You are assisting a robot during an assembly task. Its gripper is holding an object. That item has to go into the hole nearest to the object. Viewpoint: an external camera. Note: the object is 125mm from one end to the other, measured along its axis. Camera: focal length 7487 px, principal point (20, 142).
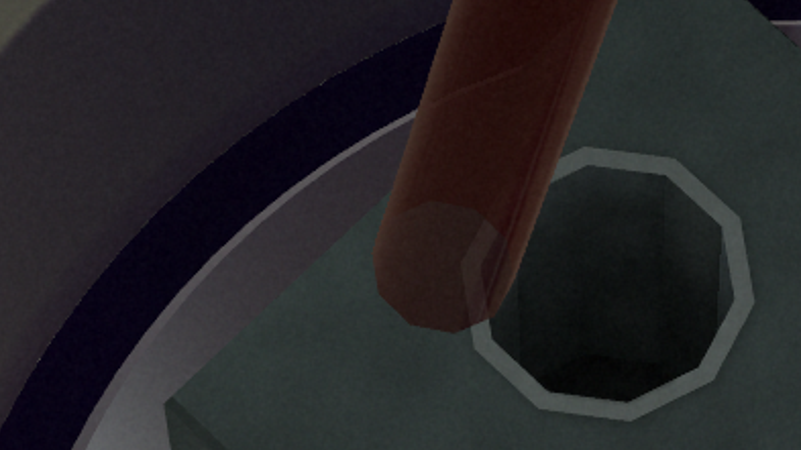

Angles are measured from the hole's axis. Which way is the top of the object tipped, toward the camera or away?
away
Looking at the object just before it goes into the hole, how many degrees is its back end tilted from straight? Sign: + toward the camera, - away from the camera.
-3°
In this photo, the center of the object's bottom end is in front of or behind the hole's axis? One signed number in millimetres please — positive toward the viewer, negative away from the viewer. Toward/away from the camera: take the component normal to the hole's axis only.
-0.1
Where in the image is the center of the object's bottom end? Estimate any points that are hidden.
(442, 266)
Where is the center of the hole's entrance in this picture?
(607, 282)
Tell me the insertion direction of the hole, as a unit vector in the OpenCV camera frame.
[0.07, 0.36, 0.93]
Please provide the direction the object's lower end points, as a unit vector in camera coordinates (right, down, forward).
[-0.08, 0.40, 0.91]
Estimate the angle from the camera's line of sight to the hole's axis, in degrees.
20°
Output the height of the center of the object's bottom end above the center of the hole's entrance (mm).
1.8 mm
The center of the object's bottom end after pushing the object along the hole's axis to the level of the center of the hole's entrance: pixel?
(443, 282)
